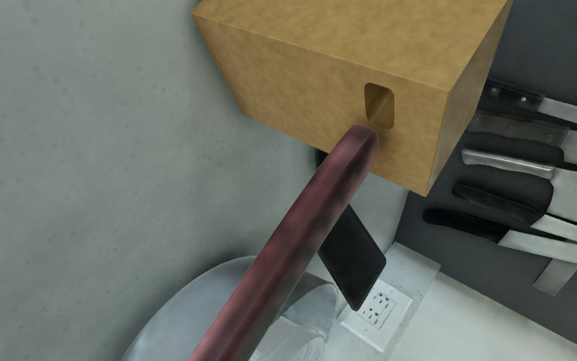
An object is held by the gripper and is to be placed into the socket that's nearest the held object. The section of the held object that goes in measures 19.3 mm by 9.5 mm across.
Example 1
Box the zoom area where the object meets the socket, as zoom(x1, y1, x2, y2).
zoom(220, 10, 540, 330)
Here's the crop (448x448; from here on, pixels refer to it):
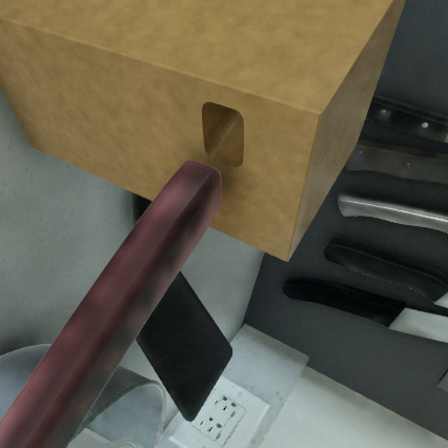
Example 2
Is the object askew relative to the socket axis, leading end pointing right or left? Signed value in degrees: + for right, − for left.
0
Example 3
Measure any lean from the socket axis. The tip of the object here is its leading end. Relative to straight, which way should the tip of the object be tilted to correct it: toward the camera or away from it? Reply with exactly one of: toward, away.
away
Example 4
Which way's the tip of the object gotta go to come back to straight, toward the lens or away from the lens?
Away
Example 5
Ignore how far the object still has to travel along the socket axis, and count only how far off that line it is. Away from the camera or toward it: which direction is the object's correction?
Away from the camera.
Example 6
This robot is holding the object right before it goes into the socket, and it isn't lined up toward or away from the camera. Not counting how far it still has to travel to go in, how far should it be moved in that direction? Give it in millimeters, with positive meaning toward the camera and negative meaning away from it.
-3.3 mm
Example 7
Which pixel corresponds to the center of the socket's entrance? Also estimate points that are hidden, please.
(222,136)
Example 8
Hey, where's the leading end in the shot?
(209,174)
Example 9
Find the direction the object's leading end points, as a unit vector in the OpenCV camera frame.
[0.58, -0.79, 0.22]
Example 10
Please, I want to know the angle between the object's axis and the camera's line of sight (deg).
64°
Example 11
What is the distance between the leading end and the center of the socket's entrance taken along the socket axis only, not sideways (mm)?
12.7 mm
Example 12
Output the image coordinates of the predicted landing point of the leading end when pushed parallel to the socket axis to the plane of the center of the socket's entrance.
(237,135)
